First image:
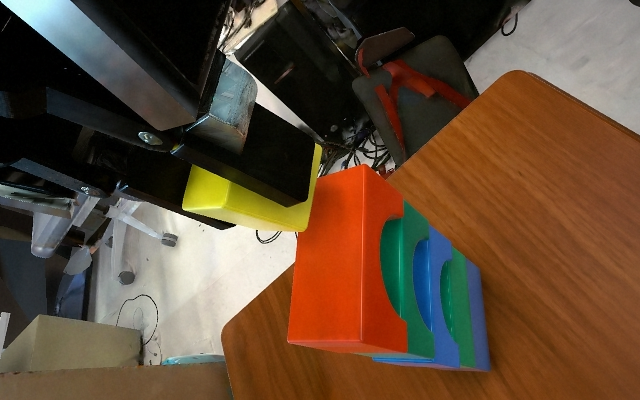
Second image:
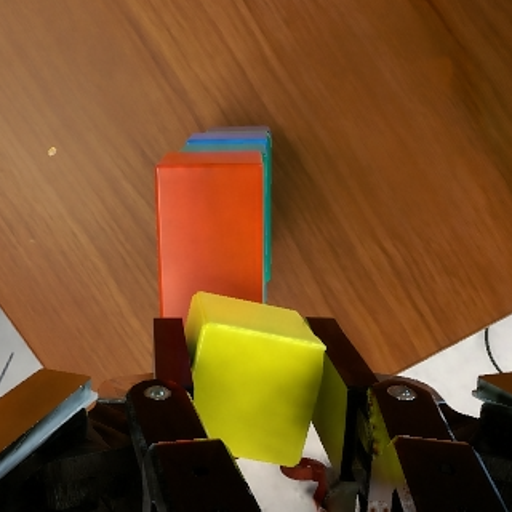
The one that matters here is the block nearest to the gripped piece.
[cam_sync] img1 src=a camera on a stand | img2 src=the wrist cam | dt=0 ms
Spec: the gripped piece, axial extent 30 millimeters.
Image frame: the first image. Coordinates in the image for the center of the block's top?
(326, 249)

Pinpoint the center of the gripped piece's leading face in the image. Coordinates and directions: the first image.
(289, 190)

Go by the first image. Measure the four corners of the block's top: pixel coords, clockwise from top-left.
(301, 181), (365, 161), (362, 343), (285, 343)

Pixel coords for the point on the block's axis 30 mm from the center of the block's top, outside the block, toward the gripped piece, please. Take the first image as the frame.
(264, 218)

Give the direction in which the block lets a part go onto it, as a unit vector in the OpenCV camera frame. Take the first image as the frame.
[0.60, 0.38, 0.70]

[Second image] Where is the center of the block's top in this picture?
(210, 271)

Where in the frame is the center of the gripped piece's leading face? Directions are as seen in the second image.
(234, 352)

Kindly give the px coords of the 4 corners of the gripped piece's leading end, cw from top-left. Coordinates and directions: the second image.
(193, 287), (301, 311), (273, 415), (168, 393)

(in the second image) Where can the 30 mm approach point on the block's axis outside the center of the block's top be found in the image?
(203, 308)

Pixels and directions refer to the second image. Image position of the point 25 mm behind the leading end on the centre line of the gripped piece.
(250, 389)

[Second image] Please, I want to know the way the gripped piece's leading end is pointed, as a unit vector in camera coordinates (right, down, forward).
[-0.02, -0.14, 0.99]

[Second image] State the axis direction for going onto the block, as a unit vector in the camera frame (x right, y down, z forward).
[0.13, -0.22, 0.97]

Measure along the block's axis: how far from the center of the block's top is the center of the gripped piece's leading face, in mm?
14 mm

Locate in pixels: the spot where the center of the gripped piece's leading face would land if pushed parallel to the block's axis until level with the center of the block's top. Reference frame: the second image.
(235, 332)

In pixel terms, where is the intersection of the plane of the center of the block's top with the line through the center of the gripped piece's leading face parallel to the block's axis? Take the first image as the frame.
(314, 206)

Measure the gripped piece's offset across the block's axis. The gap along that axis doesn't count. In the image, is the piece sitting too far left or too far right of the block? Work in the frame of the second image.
Right

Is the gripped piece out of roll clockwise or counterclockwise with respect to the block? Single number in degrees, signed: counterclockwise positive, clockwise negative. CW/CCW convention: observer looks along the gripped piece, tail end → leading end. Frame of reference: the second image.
-14.7

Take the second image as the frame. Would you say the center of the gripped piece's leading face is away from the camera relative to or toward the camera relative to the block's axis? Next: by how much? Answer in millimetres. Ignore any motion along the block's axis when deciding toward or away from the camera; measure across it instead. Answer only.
Away, 17 mm

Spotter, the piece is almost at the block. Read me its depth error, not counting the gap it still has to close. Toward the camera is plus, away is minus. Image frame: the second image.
-17 mm

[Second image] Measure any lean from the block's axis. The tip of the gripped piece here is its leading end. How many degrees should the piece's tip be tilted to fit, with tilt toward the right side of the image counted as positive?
8.6°

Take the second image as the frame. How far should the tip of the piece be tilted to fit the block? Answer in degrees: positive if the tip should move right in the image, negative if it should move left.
+8.6°

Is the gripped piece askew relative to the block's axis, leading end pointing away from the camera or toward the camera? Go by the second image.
Away

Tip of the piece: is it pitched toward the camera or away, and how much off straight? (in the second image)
Away, 5.7°

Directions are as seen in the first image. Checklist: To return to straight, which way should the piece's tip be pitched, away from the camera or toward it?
The tip should be pitched 5.4° away from the camera.

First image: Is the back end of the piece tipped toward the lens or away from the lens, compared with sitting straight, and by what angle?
Away from the lens, 5.4°
